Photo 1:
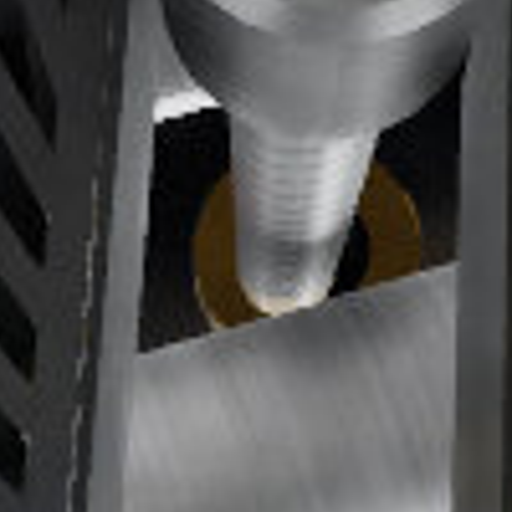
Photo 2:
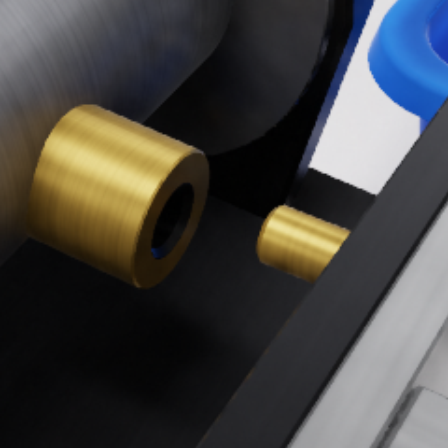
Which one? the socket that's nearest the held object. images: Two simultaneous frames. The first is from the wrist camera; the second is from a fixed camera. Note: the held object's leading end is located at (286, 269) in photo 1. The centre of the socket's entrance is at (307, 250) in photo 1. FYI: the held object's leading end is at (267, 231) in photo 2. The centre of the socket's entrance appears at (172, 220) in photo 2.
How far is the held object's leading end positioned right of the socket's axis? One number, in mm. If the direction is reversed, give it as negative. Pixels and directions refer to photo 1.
-2
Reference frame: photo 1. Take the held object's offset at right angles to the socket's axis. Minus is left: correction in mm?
2 mm
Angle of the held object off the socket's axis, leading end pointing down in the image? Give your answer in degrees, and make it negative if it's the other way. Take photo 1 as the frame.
-3
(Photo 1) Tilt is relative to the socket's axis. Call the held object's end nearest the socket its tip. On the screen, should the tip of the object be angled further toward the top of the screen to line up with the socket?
No
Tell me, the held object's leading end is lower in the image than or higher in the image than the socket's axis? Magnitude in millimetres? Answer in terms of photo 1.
lower, 3 mm
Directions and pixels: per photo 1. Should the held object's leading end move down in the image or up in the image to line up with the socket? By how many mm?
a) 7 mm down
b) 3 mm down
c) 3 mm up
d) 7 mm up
c
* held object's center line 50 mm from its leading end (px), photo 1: (293, 208)
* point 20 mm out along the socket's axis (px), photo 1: (312, 216)
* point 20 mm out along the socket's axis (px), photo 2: (305, 282)
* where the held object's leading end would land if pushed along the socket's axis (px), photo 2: (184, 193)
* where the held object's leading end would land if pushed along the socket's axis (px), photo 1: (283, 288)
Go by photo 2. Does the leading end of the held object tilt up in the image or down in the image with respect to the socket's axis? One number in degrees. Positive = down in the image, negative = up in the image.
2
